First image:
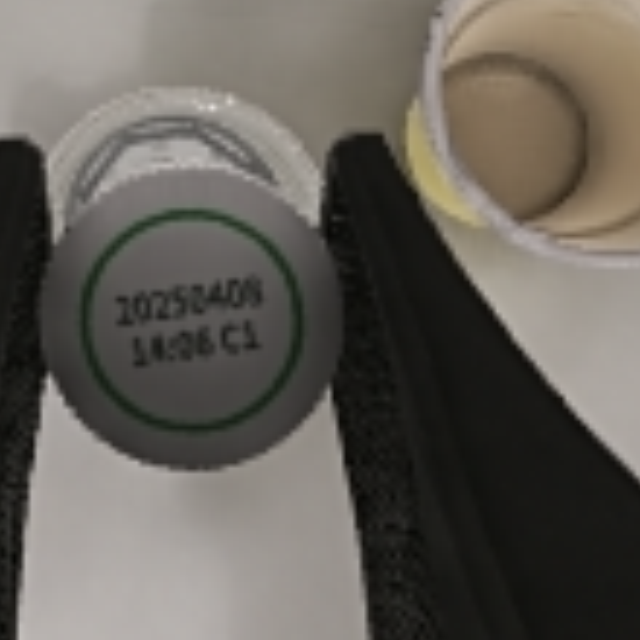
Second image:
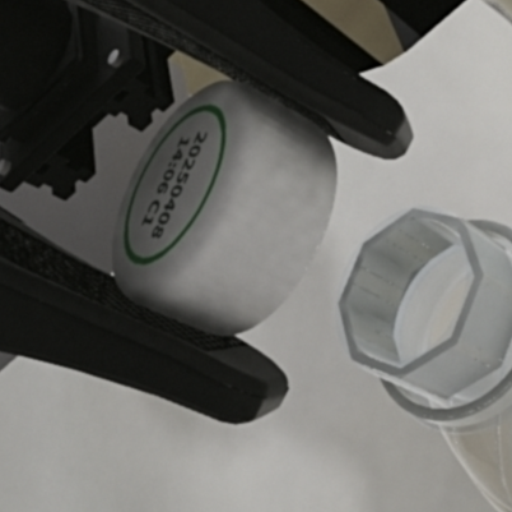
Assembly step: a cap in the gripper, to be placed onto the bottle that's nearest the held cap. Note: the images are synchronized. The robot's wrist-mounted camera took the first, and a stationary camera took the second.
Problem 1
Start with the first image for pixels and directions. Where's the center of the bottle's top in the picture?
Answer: [172, 218]
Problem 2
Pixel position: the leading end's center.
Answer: [187, 298]
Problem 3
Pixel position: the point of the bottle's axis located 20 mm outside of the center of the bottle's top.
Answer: [169, 207]
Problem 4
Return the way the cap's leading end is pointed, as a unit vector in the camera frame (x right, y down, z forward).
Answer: [0.03, 0.00, 1.00]
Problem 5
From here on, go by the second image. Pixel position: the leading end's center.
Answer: [261, 226]
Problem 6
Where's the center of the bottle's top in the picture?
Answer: [403, 288]
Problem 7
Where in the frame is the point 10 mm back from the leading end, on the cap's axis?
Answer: [200, 196]
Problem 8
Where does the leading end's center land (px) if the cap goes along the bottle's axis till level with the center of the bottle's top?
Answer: [353, 275]
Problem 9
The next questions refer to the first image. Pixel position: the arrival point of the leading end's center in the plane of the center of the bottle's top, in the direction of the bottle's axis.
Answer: [187, 296]
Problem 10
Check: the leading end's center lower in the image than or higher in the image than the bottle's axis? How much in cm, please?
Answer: Lower, 1.00 cm
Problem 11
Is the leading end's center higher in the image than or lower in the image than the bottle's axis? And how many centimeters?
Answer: Lower, 1.00 cm
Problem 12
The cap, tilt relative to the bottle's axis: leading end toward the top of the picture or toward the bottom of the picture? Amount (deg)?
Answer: Up, 9°
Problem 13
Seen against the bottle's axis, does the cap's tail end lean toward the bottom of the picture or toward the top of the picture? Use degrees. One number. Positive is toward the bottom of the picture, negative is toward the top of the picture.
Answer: 9
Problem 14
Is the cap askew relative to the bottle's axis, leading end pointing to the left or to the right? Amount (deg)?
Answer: Left, 2°
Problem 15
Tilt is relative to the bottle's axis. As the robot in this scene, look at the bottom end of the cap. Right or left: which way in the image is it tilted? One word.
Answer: left
